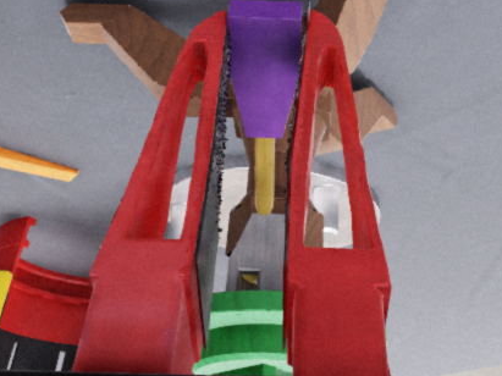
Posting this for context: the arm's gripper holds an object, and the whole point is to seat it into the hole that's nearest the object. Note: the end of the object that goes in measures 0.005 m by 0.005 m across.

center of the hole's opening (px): (248, 280)
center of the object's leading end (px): (264, 208)
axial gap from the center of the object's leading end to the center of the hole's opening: 0.030 m
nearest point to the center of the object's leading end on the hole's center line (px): (242, 244)
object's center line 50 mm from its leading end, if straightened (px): (256, 120)
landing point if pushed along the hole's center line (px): (268, 246)
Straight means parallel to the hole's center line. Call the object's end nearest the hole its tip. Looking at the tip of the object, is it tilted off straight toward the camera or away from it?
Toward
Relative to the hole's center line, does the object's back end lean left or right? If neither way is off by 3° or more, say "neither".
right
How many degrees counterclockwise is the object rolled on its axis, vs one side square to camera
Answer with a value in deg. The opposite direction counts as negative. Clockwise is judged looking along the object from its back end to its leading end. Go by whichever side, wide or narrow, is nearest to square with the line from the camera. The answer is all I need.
-4
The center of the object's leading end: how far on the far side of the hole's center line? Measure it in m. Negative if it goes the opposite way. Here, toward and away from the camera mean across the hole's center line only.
0.008
